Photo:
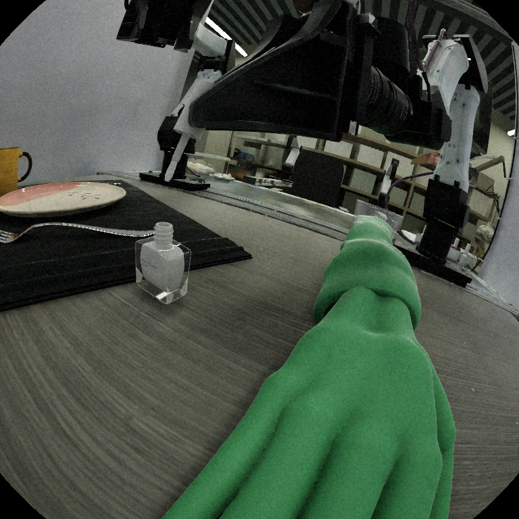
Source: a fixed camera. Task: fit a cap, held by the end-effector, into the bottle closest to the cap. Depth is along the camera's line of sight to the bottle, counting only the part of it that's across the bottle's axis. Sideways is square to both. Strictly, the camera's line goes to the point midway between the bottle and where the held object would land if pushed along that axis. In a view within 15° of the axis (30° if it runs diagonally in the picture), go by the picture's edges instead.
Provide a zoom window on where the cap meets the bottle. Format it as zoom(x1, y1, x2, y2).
zoom(100, 100, 230, 230)
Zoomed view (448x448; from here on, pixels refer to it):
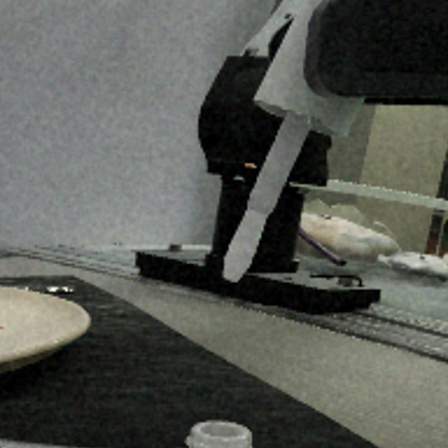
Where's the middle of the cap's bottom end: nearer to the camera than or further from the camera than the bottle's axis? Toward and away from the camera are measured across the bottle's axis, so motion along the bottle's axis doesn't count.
Nearer
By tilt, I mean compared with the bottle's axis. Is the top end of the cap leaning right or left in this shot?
Right.
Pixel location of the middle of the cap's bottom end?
[230, 279]
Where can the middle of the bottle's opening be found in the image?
[221, 429]
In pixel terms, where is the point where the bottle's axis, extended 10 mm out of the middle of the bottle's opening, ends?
[227, 371]
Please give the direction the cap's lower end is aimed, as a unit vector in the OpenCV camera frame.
[-0.42, 0.87, 0.25]
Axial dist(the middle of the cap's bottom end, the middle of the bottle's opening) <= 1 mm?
No
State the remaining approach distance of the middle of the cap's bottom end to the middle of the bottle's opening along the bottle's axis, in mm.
25.2 mm
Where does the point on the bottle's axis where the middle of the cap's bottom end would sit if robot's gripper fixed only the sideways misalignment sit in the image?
[239, 279]
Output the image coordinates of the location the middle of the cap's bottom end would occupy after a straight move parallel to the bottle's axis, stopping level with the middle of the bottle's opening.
[212, 432]
